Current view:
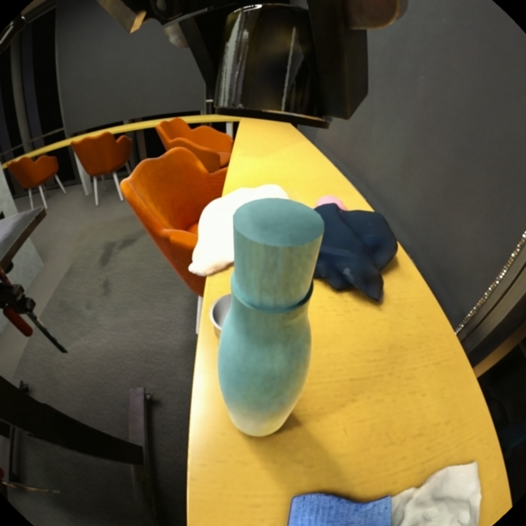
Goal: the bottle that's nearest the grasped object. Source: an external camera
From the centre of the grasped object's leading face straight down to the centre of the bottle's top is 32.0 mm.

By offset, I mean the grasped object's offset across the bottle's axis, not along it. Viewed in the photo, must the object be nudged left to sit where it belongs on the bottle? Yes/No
No
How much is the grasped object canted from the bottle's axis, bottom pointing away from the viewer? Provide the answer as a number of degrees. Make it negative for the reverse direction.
-4
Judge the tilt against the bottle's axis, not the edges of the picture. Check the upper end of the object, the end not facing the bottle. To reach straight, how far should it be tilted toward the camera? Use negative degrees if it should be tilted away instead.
4°
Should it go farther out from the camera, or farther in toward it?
Farther in toward the camera, 8.4 mm.
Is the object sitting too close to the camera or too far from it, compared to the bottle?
Too far
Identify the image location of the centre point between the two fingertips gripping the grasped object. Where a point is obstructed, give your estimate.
(289, 99)
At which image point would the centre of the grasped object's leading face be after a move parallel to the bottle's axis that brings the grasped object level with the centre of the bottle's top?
(267, 205)
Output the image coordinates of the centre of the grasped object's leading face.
(272, 119)
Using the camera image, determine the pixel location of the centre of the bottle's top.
(278, 217)
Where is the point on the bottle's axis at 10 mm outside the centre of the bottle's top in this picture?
(281, 191)
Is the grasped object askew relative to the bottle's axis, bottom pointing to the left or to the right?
Left
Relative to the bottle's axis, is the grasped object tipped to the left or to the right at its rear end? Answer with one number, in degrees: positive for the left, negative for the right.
-4
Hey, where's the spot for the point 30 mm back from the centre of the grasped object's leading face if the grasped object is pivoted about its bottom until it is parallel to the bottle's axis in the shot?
(277, 31)
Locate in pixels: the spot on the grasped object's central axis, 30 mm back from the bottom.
(285, 34)
